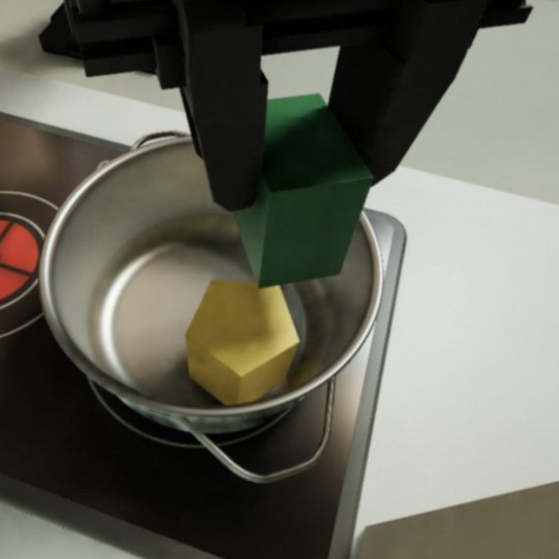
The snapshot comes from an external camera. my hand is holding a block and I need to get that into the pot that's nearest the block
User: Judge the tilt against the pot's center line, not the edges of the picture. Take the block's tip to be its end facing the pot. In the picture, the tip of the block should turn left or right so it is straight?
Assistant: left
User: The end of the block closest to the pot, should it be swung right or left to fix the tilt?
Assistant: It should be swung left.
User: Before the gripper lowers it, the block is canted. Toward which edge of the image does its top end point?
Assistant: Left
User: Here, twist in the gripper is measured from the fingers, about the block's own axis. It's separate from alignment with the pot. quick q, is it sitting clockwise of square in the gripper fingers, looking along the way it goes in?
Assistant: yes
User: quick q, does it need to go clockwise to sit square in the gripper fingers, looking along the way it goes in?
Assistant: no
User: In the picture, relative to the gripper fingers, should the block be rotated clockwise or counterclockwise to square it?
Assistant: It should be rotated counterclockwise.
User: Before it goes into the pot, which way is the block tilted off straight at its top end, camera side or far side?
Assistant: Far side
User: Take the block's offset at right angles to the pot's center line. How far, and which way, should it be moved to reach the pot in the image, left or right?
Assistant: 23 mm left
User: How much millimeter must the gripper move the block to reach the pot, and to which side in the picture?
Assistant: 23 mm to the left
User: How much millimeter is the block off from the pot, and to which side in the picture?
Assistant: 23 mm to the right
